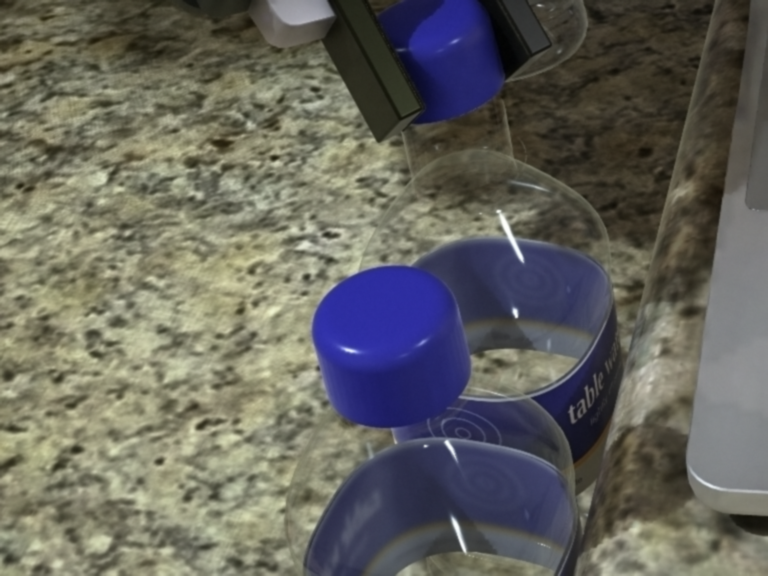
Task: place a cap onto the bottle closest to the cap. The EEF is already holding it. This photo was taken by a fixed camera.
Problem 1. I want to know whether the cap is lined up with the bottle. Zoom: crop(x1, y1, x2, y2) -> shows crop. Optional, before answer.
crop(280, 0, 530, 250)
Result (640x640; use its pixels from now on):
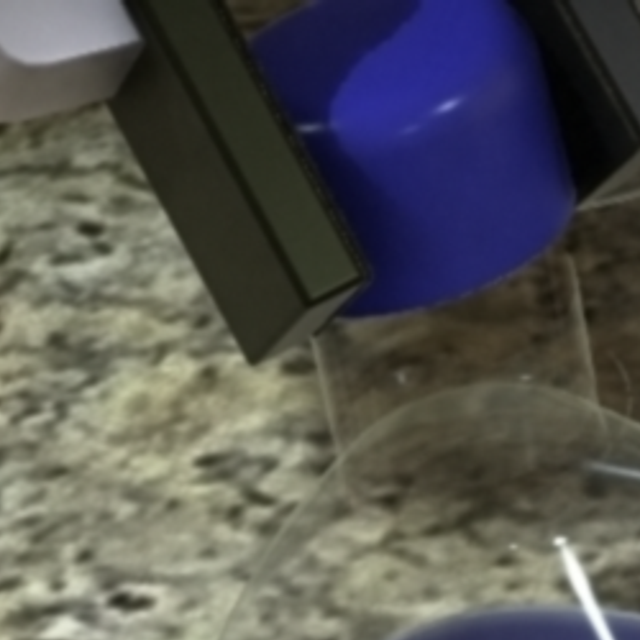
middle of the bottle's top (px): (441, 296)
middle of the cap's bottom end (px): (411, 233)
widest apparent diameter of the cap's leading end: 335 px
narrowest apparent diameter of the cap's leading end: 151 px
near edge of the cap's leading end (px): (425, 310)
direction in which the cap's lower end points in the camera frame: [0.24, 0.81, 0.54]
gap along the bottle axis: 5.0 mm
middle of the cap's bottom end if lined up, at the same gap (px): (432, 252)
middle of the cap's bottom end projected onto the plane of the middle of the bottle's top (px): (420, 276)
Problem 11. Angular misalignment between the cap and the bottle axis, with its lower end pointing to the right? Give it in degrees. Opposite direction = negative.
+3
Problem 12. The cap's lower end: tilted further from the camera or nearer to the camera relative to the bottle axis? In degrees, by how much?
nearer, 7 degrees
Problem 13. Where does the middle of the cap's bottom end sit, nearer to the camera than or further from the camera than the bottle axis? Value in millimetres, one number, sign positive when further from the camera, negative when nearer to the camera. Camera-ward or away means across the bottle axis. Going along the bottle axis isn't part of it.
+3.8
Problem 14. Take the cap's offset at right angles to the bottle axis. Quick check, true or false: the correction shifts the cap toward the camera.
True
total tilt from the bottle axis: 8 degrees
